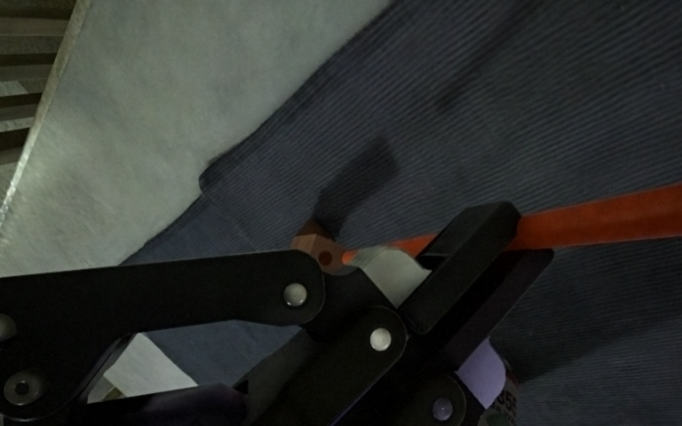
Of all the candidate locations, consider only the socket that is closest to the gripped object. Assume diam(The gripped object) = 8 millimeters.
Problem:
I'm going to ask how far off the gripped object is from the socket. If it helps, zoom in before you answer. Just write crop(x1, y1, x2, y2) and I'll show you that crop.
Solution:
crop(290, 190, 390, 290)
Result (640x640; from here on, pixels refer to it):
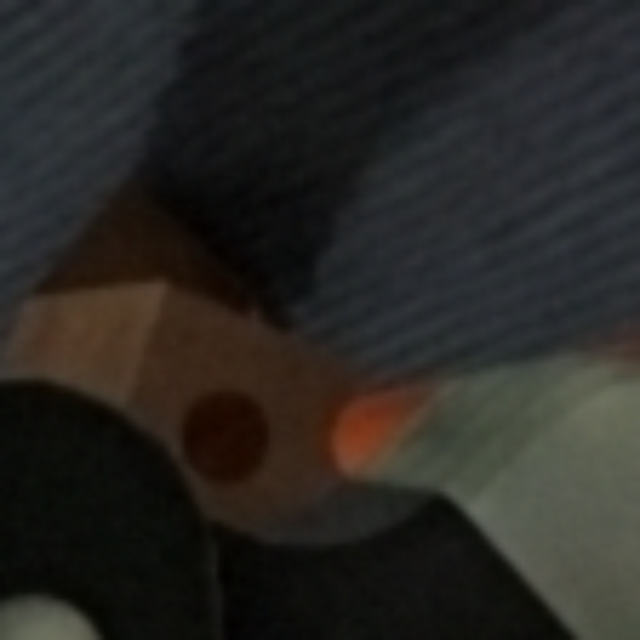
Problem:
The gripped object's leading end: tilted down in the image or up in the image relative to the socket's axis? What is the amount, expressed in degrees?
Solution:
Hard to tell from this view: somewhere between 5 deg up and 33 deg down. I'd look again from closer, or from another side.
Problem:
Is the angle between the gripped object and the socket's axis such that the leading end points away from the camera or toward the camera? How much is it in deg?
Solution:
Hard to tell from this view: somewhere between 10 deg toward and 28 deg away. A closer look or another angle would help.
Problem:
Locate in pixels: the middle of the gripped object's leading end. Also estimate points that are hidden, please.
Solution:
(376, 441)
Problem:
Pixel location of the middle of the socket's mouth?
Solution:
(225, 436)
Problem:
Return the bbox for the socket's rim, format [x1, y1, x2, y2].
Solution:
[181, 388, 269, 485]
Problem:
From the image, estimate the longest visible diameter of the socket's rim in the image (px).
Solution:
97 px
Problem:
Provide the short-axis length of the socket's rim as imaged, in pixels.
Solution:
88 px
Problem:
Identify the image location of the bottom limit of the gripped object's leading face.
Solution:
(376, 488)
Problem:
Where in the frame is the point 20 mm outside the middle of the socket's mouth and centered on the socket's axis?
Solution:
(321, 438)
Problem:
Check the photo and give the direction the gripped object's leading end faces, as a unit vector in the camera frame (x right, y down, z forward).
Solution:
[-0.30, 0.16, 0.94]
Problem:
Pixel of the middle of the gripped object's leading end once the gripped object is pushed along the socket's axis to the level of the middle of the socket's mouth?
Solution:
(225, 439)
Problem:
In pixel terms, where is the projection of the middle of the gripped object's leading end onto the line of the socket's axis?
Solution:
(376, 438)
